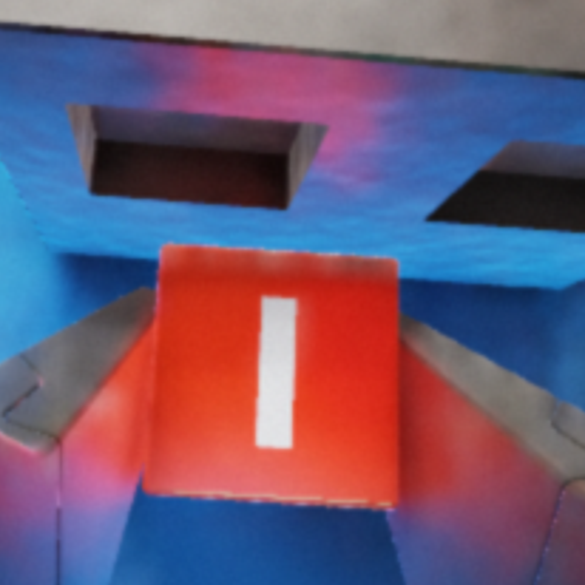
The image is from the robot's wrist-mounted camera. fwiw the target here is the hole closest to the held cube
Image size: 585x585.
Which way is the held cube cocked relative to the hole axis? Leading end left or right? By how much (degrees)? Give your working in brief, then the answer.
Leading end at (268,269)
20 mm back along its center line: (262,412)
If it were straight, that would be at (263,412)
The difference has a component of 0.1 px left
At about 7.33 px/mm, that's 0.1 / 7.33 = 0.0 mm
Its rear end leans asin(0.0 / 20) = 0° that way
So: 0°
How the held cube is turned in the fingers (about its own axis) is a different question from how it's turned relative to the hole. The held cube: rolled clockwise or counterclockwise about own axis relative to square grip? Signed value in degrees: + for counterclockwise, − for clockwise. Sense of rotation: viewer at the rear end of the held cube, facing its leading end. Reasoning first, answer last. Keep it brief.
Across its leading end, its midline runs from (164,263) to (371,276)
Square in the fingers, that would run from (164,263) to (371,276)
So it's rolled about 0°
So: 0
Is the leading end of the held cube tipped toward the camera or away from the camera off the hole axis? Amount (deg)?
Toward, 4°
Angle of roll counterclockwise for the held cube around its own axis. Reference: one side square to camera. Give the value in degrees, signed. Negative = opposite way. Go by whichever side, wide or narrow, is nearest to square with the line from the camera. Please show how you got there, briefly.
Across its leading end, its midline runs from (164,263) to (371,276)
Square to the camera, that would run from (165,265) to (373,274)
So it's rolled about 5° clockwise
So: -5
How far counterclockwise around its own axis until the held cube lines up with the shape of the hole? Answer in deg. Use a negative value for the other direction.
-2
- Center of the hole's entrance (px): (193,164)
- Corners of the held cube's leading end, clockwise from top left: (160,241), (400,256), (349,291), (168,279)
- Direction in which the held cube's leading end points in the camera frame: [0.06, -0.97, 0.23]
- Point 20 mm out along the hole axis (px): (183,294)
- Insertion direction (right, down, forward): [0.06, -0.95, 0.30]
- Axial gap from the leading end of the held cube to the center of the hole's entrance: 15.5 mm
